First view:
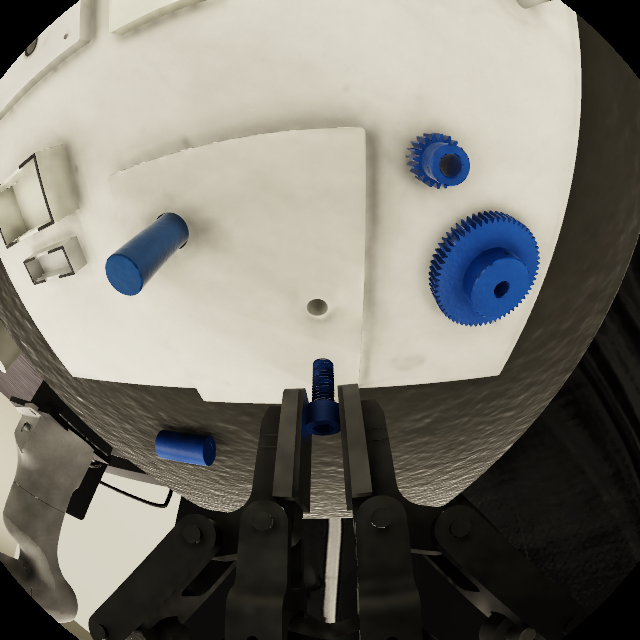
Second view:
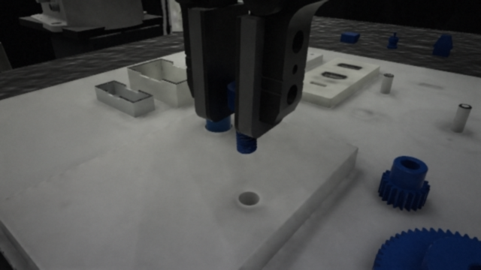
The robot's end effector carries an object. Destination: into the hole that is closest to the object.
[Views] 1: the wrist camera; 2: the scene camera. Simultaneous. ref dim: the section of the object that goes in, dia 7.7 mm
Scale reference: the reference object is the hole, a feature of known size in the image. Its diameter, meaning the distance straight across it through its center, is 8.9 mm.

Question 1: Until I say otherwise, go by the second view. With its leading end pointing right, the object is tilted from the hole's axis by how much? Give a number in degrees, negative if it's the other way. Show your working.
Leading end at x=246, y=148
10 mm back along its center line: x=246, y=126
If it were straight, that would be at x=247, y=125
The difference has a component of 1.1 px left
At about 2.7 px/mm, that's 1.1 / 2.7 = 0.4 mm
Its rear end leans asin(0.4 / 10) = 2° that way, so its leading end points right
Final answer: +2

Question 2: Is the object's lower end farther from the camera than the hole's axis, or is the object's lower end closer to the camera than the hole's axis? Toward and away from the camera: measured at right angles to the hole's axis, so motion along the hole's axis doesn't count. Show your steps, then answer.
The second view: leading end at x=246, y=148, hole at x=249, y=198
The first view: leading end at x=323, y=364, hole at x=317, y=307
Let g be the gap along the axis, d the offset away from the second view's camera, and s the offset to the right in the second view
s ≈ -1.2 mm
In the second view it looks 18.6 mm out along the axis: 0.77 g + 0.64 d = 18.6
In the first view it looks 21.1 mm out along the axis: 0.6 g - 0.59 d - 0.55 s = 21.1
Solving: g = 28.7 mm, d = -5.5 mm
Final answer: closer

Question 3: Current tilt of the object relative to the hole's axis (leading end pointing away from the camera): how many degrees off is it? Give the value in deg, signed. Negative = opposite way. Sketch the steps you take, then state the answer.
If it were straight, the object would be seen about 58° from end-on
It's seen about 55° from end-on
Its rear end leans 58 - 55 = 3° closer to the camera, so its leading end points farther from the camera
Final answer: +3

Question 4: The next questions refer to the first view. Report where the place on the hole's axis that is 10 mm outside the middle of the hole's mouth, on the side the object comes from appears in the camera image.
x=316, y=322

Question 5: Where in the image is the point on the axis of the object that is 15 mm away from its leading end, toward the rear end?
x=323, y=398

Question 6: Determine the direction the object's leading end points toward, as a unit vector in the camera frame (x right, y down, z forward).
[0.00, -0.68, 0.73]

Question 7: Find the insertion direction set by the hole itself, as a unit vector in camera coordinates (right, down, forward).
[0.01, -0.63, 0.78]

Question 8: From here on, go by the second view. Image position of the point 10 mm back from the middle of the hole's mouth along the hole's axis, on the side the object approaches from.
x=249, y=179

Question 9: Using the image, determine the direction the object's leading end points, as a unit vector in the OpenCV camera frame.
[0.04, 0.85, 0.53]

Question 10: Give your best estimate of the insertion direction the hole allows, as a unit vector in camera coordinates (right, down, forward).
[0.00, 0.87, 0.49]

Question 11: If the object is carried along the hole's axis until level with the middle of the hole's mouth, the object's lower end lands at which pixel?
x=246, y=206

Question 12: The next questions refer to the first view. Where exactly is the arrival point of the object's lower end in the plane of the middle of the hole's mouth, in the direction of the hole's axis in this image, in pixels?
x=323, y=316

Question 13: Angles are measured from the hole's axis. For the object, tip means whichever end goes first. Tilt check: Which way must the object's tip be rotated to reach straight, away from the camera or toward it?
The tip must be rotated 4° away from the camera.
